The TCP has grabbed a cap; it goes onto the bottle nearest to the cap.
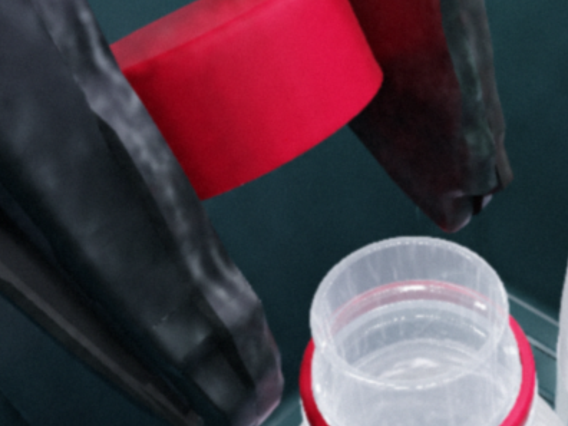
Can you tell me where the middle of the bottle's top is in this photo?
(408, 305)

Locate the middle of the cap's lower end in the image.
(247, 134)

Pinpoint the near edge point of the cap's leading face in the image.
(228, 192)

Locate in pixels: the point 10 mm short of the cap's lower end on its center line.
(203, 49)

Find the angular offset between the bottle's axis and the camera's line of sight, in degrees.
40.0°

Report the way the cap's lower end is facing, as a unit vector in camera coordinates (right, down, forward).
[0.39, 0.84, 0.37]

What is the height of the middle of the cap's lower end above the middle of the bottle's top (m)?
0.0266 m

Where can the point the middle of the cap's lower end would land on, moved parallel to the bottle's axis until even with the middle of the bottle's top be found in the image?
(288, 296)

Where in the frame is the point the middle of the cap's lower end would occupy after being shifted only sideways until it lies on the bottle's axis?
(389, 139)

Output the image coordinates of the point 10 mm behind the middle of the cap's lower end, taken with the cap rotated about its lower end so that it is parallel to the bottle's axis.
(227, 55)

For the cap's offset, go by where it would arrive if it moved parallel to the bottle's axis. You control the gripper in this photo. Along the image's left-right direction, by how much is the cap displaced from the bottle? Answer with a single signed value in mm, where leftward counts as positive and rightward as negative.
+14.6 mm

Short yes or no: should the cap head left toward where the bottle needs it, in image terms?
No

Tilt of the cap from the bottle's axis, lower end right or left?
right

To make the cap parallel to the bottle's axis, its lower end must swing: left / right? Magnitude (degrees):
left, 14.5°

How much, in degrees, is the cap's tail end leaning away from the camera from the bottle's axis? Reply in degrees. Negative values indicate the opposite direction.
20.8

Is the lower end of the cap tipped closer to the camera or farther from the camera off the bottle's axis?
closer

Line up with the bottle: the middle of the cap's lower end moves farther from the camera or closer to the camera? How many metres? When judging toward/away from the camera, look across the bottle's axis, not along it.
closer, 0.0052 m

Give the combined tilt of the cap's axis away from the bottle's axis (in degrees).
25.1°
